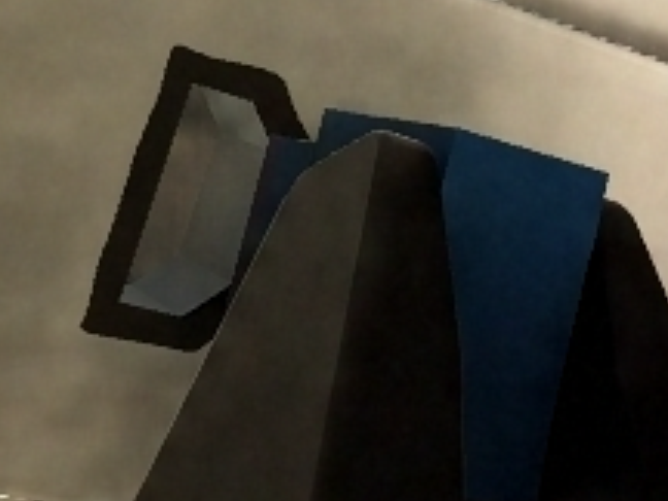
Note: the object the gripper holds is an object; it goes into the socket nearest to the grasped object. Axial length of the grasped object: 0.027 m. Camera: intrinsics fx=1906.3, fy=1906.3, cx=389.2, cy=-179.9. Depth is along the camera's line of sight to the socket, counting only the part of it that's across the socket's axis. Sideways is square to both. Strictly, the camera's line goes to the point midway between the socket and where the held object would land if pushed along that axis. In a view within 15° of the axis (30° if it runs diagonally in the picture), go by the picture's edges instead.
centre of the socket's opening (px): [207, 206]
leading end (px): [287, 258]
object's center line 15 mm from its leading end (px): [394, 290]
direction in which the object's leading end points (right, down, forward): [-0.51, 0.06, 0.86]

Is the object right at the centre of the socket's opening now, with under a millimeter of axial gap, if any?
no
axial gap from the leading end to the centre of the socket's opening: 20.0 mm
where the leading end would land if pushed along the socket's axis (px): [173, 199]
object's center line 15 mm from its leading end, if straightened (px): [394, 312]

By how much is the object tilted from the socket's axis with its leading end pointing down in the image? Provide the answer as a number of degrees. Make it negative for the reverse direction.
5

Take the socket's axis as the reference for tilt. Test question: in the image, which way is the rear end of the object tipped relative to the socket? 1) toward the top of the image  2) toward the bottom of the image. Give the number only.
1

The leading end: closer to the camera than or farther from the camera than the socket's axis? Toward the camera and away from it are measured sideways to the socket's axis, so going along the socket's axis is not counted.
closer

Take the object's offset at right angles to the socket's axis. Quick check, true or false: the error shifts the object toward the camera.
True
